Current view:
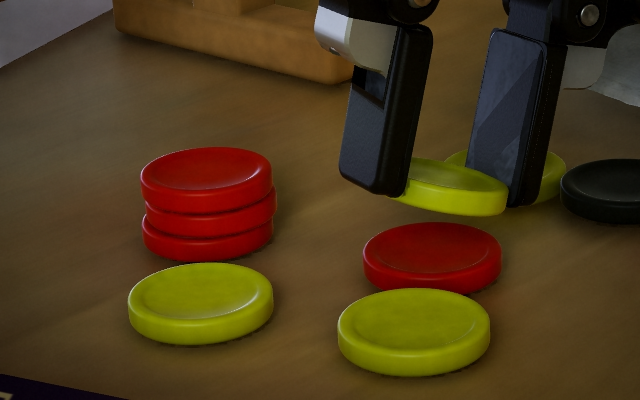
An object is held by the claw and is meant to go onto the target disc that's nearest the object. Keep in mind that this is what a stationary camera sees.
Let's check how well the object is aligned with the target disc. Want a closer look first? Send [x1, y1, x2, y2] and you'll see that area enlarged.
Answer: [350, 90, 610, 350]
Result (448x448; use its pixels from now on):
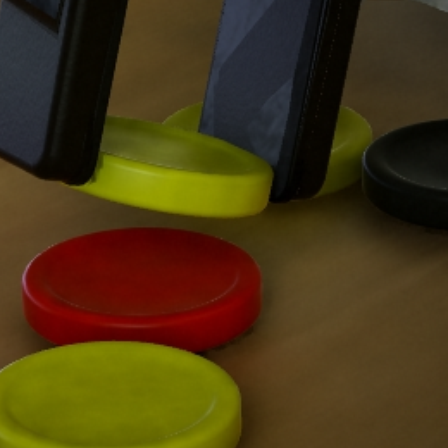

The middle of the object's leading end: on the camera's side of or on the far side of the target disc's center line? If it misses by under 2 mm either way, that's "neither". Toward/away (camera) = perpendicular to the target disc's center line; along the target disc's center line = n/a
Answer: neither

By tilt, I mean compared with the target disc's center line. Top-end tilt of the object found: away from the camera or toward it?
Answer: The top end is tilted 10° away from the camera.

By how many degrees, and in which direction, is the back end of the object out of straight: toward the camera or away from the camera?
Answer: 10°, away from the camera

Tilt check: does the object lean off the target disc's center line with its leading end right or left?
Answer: Left

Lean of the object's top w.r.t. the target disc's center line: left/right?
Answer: Right
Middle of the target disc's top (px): [141, 271]
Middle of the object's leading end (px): [146, 184]
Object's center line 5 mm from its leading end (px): [154, 148]
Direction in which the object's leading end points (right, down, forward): [-0.18, 0.96, 0.22]
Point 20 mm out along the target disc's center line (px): [137, 130]
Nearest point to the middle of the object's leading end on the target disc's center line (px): [139, 185]
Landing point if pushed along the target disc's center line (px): [148, 270]
